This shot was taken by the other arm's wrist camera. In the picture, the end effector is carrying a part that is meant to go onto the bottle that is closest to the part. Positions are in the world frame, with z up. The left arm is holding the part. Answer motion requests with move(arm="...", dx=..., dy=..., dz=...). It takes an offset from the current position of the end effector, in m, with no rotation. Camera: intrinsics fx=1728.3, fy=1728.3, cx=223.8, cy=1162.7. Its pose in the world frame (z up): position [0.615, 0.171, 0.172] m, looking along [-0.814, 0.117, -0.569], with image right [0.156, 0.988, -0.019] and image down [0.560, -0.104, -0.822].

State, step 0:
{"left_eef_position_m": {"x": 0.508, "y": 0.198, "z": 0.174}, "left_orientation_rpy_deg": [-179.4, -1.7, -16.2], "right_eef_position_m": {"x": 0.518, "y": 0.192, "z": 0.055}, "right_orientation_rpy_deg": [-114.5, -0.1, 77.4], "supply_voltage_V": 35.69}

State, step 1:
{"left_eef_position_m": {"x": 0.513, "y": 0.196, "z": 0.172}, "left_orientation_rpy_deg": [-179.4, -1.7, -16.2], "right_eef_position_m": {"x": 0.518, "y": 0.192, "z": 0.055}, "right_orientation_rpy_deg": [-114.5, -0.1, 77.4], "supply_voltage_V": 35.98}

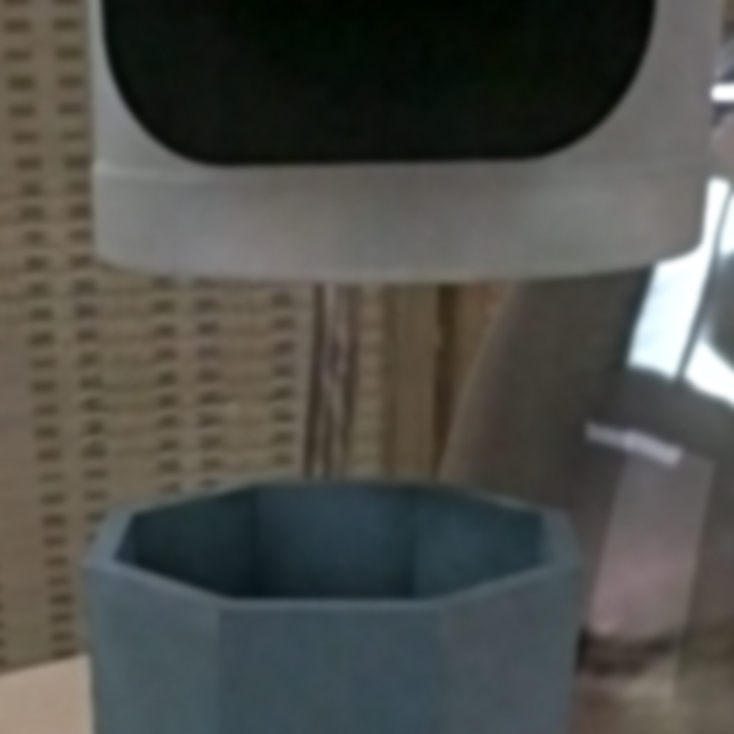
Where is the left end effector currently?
{"x": 0.513, "y": 0.196, "z": 0.172}
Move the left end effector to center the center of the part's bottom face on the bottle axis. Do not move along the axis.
move(arm="left", dx=0.008, dy=-0.005, dz=0.000)
